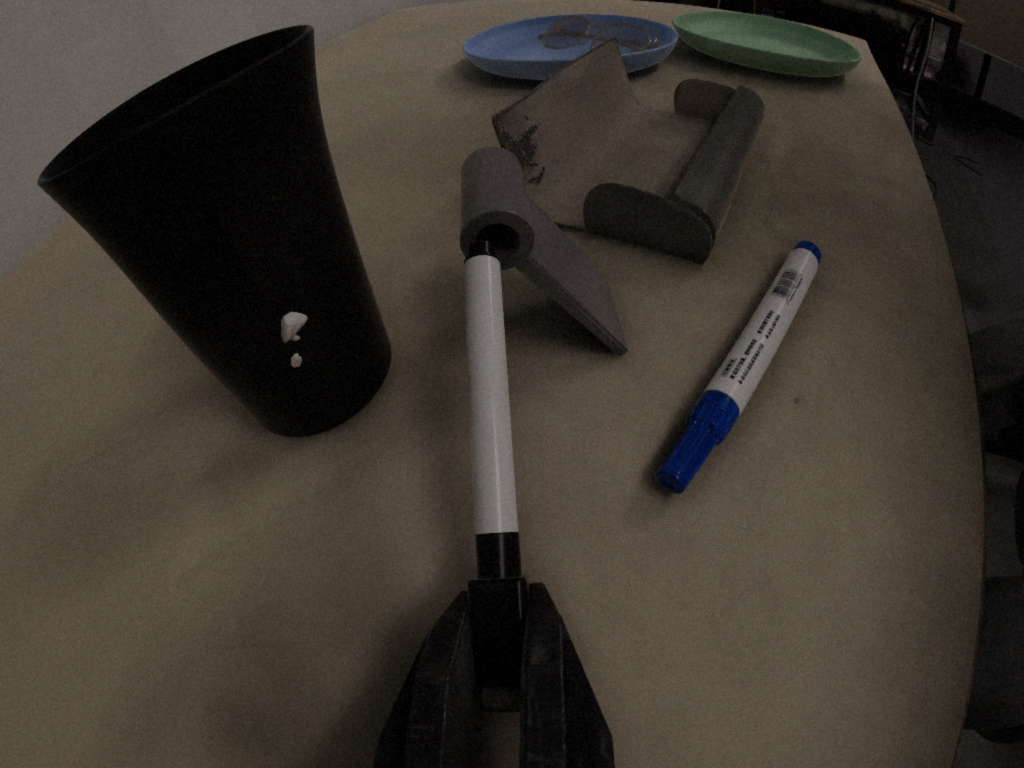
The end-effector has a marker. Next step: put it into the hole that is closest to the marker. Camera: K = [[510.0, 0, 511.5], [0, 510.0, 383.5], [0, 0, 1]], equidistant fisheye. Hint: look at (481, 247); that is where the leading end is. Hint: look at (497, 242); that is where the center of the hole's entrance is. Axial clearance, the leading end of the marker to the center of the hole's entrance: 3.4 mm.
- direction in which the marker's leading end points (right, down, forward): [-0.07, -0.95, 0.31]
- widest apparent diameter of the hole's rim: 45 px
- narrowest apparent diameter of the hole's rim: 36 px
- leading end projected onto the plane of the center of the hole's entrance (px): (480, 239)
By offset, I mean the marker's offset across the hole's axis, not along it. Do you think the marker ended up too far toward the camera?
Yes
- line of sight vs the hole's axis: 35.3°
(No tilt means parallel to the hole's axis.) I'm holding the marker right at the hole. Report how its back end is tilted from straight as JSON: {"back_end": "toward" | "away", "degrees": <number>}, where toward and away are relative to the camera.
{"back_end": "away", "degrees": 20.8}
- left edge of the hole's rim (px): (474, 243)
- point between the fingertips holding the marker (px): (502, 588)
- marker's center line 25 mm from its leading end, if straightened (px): (484, 312)
